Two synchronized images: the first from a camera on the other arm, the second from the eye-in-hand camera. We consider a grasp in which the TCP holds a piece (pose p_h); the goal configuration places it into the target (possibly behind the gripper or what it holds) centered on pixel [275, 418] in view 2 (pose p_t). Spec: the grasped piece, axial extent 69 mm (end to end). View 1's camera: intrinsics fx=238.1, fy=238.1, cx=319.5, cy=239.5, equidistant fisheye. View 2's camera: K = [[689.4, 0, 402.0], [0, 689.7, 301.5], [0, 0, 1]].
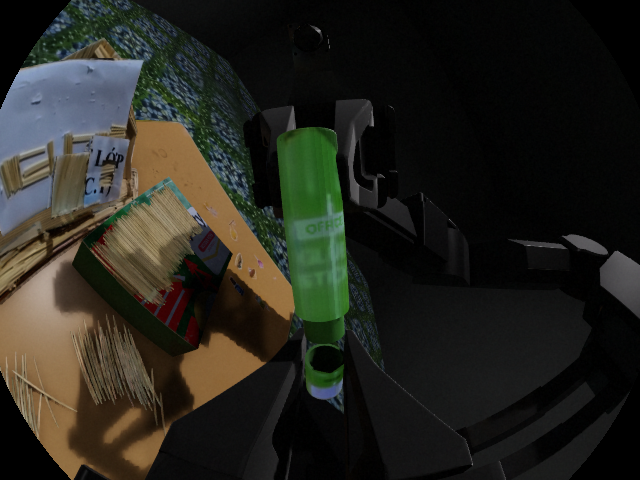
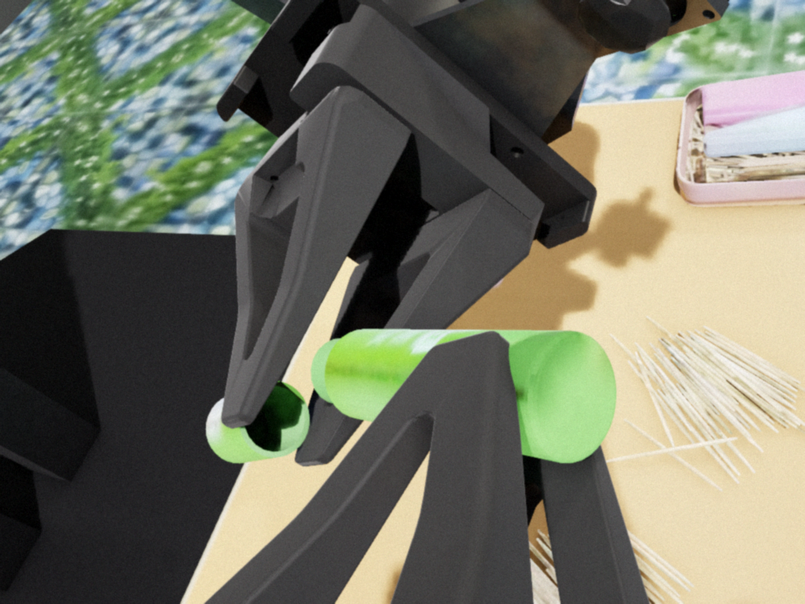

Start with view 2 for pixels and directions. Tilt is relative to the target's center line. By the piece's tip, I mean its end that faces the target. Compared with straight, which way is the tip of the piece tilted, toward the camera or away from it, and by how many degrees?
Away from the camera, 3°
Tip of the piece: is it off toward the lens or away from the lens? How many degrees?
Away from the lens, 3°
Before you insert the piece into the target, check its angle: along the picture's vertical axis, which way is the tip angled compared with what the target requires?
Up
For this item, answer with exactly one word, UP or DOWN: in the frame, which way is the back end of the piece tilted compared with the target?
DOWN
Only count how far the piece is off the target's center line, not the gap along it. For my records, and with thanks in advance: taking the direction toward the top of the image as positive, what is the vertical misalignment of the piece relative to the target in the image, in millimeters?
+6.1 mm
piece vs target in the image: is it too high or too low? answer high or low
high
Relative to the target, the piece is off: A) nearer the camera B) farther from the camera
B
